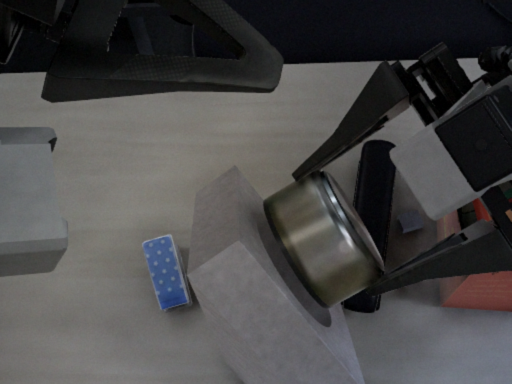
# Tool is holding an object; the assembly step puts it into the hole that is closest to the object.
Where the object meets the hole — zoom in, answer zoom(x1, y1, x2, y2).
zoom(150, 114, 420, 384)
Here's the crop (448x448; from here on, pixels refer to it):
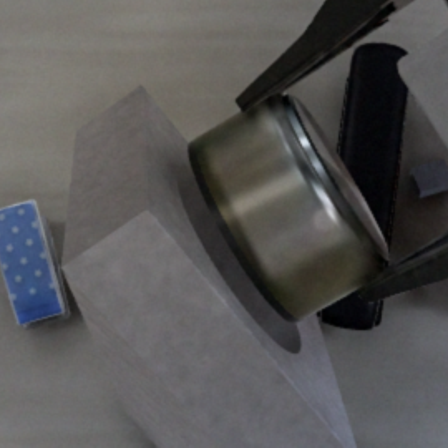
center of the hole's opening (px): (240, 260)
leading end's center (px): (244, 230)
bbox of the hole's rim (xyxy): [177, 172, 301, 353]
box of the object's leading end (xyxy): [187, 141, 298, 324]
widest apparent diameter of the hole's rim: 214 px
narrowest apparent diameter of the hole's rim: 44 px
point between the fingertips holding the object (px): (301, 199)
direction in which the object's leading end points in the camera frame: [-0.84, 0.51, 0.19]
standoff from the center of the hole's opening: 6.4 mm
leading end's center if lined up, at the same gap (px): (255, 250)
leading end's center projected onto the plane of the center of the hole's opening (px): (228, 240)
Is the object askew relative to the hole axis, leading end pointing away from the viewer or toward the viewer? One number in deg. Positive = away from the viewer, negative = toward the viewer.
0
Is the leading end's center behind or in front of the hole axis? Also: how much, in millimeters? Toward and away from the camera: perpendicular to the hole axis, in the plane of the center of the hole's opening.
Unclear from this view: somewhere between 1.0 mm in front and 11.0 mm behind. A closer look or another angle would help.
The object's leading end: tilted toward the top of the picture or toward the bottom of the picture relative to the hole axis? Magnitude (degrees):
up, 4 degrees
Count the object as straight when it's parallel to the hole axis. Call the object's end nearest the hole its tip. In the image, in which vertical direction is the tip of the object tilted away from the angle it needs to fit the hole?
Up
